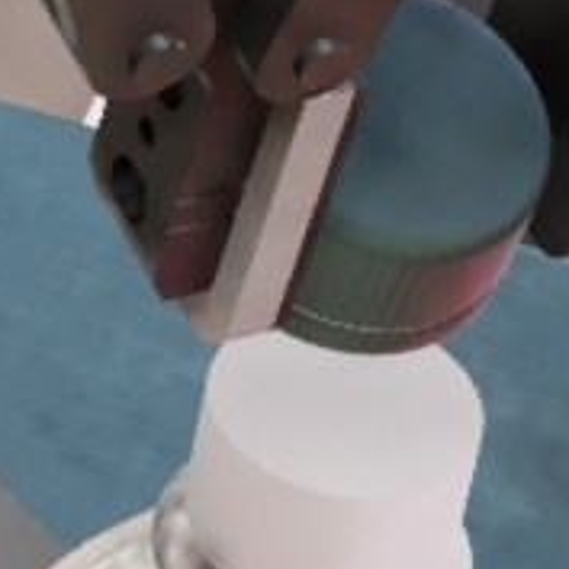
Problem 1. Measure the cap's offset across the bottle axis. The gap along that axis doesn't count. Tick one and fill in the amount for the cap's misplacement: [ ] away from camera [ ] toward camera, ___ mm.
Toward camera, 2.3 mm

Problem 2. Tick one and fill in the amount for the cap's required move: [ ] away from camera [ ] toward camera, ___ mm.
Away from camera, 2.3 mm

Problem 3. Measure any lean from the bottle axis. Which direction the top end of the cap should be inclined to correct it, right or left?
It should be inclined to the left.

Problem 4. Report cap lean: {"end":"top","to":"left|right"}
{"end":"top","to":"right"}

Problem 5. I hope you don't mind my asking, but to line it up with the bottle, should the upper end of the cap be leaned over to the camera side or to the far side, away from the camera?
Far side

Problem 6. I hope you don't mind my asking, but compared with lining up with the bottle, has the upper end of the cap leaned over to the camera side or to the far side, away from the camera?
Camera side

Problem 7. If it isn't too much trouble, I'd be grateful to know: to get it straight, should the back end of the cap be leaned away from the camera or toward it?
Away

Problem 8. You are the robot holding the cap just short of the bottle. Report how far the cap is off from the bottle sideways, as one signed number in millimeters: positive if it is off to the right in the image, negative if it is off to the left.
-3.9 mm

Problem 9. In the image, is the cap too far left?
Yes
